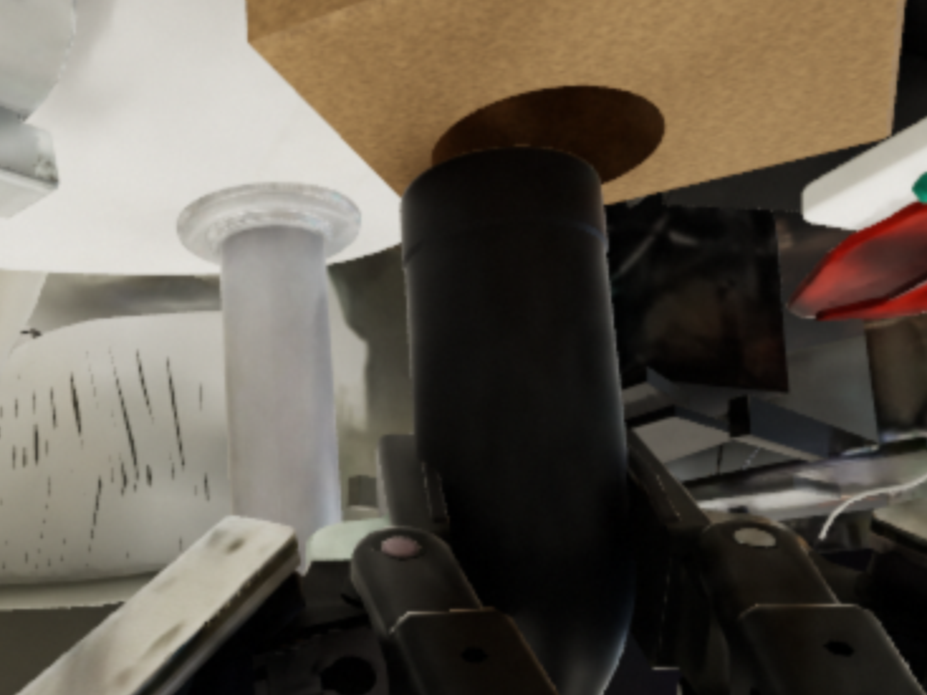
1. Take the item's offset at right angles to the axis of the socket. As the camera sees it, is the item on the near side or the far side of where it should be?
the far side

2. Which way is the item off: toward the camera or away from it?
Away from the camera, 9.5 mm.

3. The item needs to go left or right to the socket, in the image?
Right

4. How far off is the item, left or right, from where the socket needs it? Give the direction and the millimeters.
7.7 mm left

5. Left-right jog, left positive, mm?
-7.7 mm
